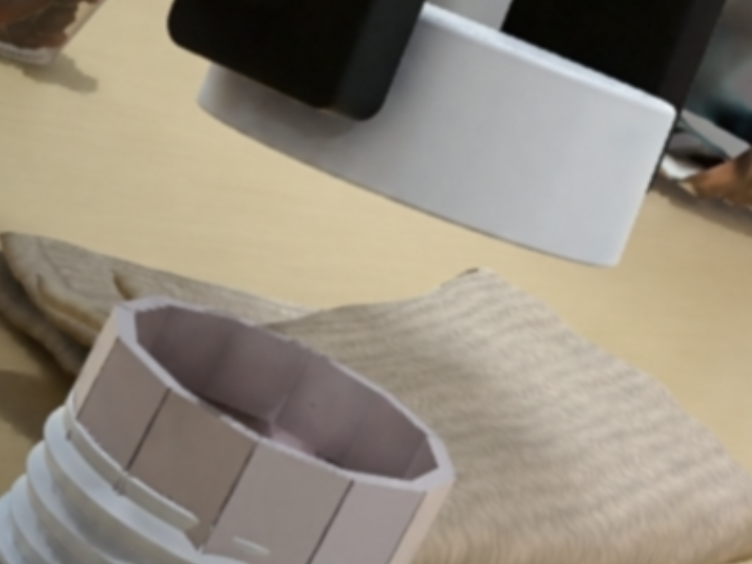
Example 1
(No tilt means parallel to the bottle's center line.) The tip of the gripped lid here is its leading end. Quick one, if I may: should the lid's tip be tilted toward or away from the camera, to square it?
Away
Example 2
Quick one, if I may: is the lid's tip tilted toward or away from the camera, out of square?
Toward
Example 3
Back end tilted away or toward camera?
away
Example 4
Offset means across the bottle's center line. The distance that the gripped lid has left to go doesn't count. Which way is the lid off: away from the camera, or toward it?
toward
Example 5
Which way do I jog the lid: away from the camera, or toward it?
away
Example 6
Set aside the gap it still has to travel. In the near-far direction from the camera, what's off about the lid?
It's too near the camera.
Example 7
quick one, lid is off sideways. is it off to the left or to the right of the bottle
to the right
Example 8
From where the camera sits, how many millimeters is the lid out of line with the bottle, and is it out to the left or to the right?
1 mm, to the right
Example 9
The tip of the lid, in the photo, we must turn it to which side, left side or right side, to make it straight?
left
